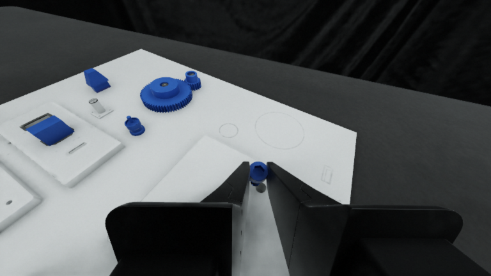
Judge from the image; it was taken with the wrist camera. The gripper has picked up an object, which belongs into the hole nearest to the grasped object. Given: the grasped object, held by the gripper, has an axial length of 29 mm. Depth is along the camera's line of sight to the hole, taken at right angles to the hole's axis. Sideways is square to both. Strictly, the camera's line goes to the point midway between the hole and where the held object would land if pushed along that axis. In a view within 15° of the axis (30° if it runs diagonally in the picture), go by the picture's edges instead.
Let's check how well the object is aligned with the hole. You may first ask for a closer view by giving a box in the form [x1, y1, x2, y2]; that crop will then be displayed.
[210, 140, 310, 240]
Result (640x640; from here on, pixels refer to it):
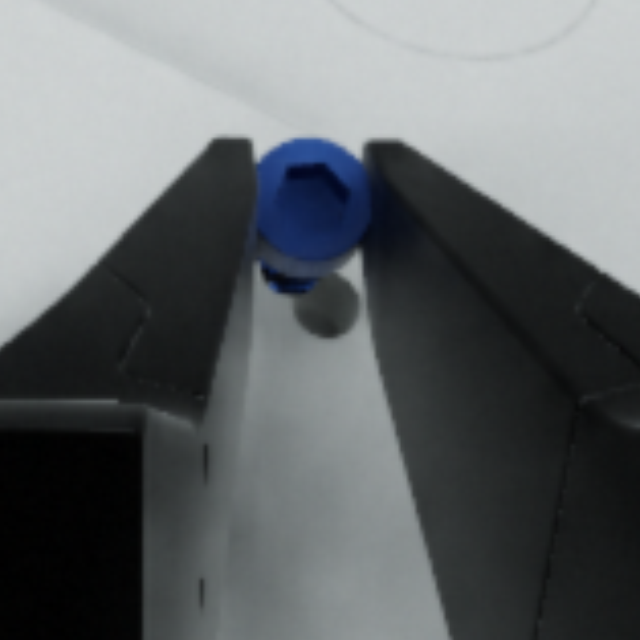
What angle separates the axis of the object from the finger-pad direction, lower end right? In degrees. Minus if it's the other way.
0.8
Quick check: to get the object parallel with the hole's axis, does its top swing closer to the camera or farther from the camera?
farther
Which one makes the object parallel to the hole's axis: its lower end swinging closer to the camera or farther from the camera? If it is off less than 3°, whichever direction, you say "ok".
closer
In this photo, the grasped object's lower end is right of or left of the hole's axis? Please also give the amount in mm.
left, 6 mm
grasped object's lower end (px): [290, 262]
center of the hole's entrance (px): [326, 303]
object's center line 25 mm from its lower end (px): [308, 206]
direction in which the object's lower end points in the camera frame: [-0.02, 0.47, 0.88]
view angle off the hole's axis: 23.8°
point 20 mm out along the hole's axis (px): [352, 237]
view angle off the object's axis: 13.8°
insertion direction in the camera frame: [-0.08, 0.63, 0.78]
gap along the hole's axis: 9 mm
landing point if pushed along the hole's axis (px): [281, 290]
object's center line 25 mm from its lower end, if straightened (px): [320, 164]
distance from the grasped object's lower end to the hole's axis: 6 mm
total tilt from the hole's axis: 11.2°
